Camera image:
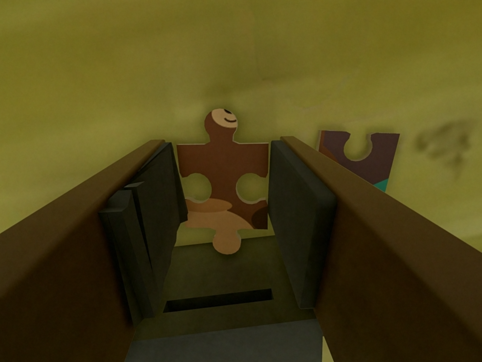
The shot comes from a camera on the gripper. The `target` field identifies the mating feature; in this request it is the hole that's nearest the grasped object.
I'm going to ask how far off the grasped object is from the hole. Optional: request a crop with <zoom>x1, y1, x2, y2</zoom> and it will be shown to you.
<zoom>100, 70, 380, 350</zoom>
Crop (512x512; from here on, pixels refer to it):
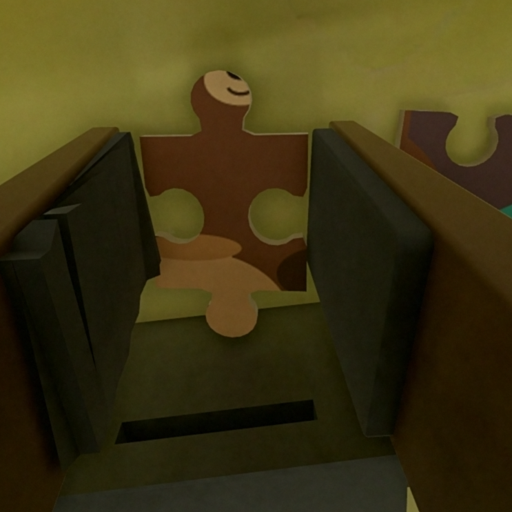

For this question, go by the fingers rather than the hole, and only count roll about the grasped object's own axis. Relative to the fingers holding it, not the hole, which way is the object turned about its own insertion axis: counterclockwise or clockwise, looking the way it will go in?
Clockwise

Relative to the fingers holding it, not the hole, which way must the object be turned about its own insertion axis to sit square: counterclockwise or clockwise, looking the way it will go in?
Counterclockwise

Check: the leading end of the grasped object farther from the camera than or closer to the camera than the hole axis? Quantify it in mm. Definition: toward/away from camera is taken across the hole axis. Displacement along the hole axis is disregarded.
19 mm farther

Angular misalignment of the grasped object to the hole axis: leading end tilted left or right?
left

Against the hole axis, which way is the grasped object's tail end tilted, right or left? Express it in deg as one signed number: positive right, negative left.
4

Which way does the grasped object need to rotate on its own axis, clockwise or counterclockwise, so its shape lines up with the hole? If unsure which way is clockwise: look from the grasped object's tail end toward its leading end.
counterclockwise

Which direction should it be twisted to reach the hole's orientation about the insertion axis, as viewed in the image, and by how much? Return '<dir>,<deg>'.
counterclockwise,9

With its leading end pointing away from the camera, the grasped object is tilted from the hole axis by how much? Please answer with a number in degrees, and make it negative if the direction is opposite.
-1
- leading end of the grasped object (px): (233, 333)
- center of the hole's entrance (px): (217, 421)
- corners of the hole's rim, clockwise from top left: (121, 422), (312, 399), (318, 419), (114, 444)
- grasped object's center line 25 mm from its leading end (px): (227, 214)
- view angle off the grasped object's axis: 55°
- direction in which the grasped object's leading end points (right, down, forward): [0.03, 0.96, 0.27]
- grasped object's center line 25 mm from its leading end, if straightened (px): (217, 216)
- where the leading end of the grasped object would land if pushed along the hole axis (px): (234, 340)
